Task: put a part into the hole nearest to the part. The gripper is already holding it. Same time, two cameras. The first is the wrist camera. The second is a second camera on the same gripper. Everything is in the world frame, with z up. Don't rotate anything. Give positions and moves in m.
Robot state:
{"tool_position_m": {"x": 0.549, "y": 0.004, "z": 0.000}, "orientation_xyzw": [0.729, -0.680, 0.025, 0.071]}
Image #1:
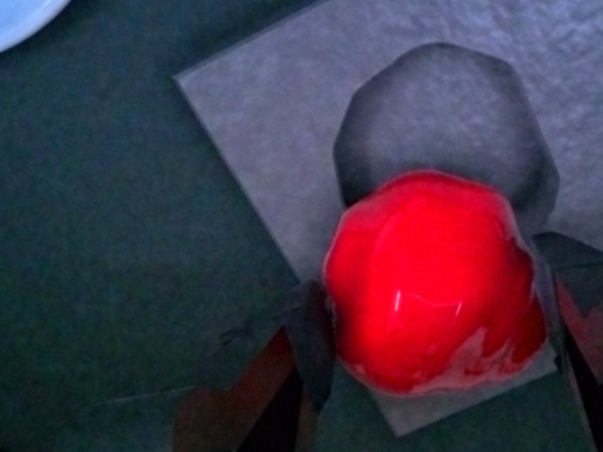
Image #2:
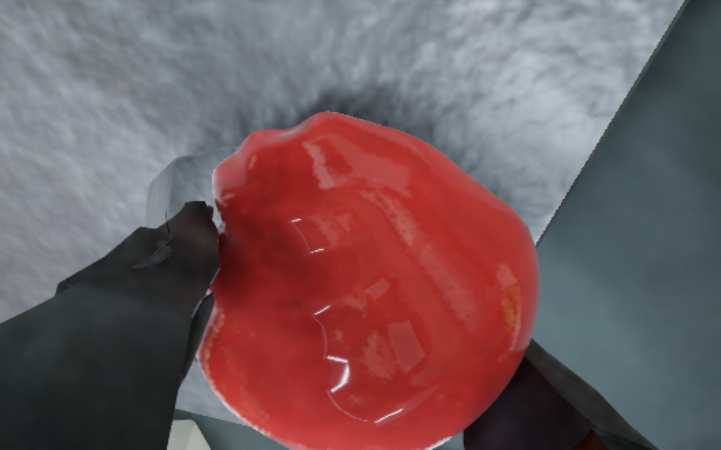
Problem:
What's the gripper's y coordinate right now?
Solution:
0.004 m
